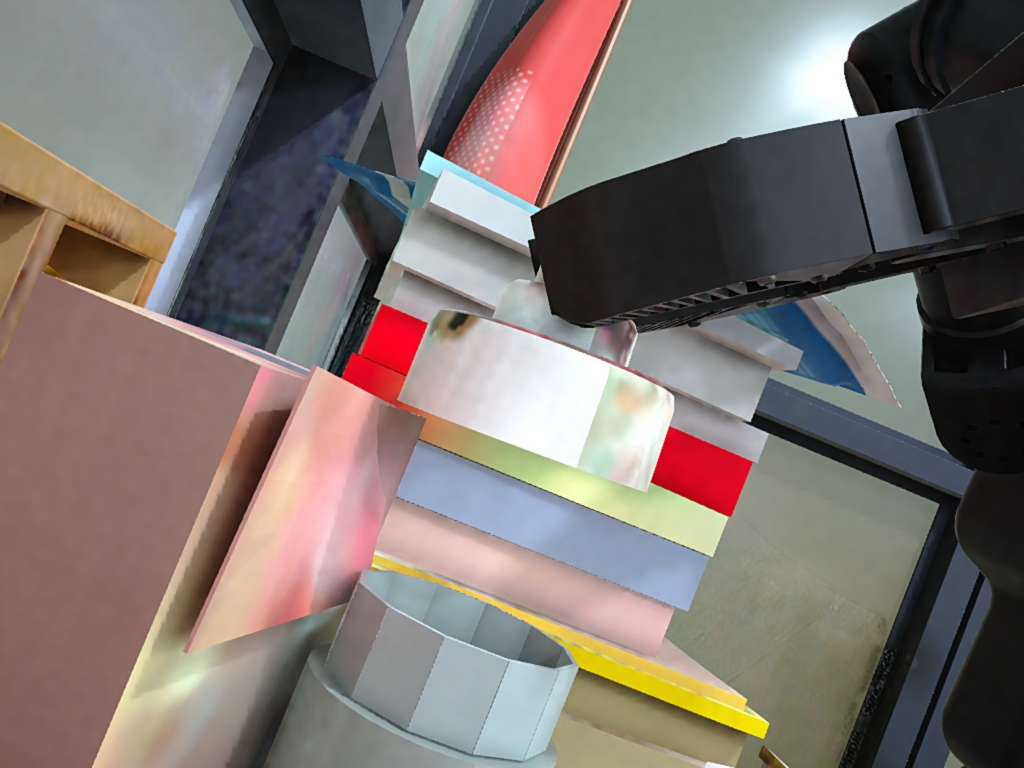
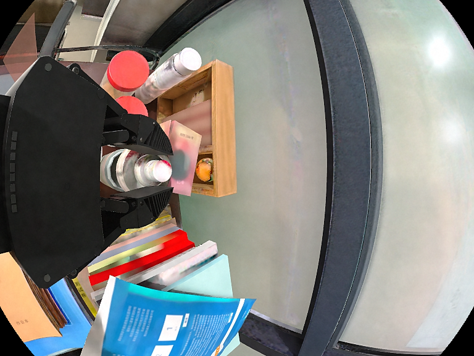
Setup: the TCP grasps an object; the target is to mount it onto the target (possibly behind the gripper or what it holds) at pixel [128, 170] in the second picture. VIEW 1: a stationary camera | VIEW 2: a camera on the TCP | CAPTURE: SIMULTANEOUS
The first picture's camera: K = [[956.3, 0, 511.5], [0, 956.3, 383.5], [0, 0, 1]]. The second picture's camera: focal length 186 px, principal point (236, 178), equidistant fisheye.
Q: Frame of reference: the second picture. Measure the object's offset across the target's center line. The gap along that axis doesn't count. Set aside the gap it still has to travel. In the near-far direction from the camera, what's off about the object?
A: It's too far from the camera.

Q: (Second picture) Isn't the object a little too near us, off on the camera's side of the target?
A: No

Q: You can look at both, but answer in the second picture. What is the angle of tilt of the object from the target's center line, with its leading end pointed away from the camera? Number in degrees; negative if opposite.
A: -2
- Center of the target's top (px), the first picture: (468, 617)
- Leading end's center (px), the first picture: (521, 445)
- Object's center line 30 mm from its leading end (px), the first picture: (566, 325)
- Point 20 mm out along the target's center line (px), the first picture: (501, 536)
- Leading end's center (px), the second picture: (140, 170)
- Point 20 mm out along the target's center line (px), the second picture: (132, 170)
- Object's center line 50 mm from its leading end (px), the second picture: (160, 170)
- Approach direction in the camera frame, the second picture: [-0.76, -0.04, 0.65]
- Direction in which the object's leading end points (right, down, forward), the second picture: [-0.78, -0.04, 0.62]
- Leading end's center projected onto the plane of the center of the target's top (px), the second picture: (130, 170)
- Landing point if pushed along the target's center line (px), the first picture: (454, 611)

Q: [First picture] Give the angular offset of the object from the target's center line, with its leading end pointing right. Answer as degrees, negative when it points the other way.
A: 2
